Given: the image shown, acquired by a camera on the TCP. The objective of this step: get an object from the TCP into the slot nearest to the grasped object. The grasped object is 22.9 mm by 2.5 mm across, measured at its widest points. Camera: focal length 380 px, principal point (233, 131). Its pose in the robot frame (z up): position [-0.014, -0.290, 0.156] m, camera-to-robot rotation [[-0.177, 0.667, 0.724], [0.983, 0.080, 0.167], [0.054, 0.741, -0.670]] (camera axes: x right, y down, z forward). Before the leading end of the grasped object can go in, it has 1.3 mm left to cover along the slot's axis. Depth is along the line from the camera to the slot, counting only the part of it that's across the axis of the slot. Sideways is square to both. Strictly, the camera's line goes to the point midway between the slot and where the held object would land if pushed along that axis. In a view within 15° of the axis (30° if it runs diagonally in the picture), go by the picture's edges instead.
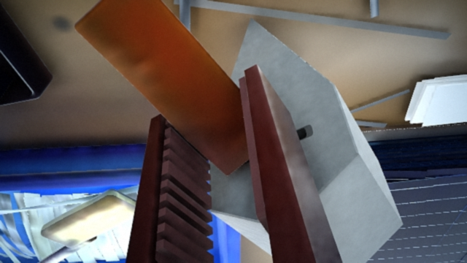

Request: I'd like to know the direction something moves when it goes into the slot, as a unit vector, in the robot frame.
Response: [0.74, 0.68, 0.00]
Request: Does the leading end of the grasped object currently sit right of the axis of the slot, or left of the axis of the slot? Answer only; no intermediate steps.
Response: Left
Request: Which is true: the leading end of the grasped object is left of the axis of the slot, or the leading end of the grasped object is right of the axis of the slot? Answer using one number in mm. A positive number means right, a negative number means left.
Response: -5.7
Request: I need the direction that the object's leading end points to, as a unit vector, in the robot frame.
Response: [0.73, 0.68, 0.01]
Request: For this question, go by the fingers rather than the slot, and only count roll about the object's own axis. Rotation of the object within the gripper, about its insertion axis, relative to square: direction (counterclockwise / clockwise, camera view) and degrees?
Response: counterclockwise, 19°
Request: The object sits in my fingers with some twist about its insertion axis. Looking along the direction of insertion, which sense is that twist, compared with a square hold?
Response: Counterclockwise
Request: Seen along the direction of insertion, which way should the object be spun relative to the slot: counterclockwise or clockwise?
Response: It should be spun clockwise.
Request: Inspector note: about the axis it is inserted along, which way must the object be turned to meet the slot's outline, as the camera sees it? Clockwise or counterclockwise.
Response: clockwise
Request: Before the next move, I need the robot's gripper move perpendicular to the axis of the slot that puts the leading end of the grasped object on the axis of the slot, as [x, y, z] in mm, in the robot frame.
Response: [-4.0, 4.4, -0.8]
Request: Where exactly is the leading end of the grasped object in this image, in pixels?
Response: (253, 153)
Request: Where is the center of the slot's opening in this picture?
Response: (271, 146)
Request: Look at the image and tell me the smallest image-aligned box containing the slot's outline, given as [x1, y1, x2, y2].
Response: [238, 127, 307, 165]
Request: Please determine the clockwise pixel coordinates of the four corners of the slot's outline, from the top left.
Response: (238, 155), (304, 127), (307, 136), (239, 165)
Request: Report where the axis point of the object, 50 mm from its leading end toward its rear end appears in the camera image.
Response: (149, 46)
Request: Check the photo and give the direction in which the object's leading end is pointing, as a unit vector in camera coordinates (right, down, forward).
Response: [0.54, 0.55, 0.64]
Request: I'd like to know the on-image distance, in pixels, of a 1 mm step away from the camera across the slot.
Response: 2.2
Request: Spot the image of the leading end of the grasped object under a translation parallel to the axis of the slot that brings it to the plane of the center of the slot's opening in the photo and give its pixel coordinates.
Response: (255, 155)
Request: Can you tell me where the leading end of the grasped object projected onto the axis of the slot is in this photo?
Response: (269, 144)
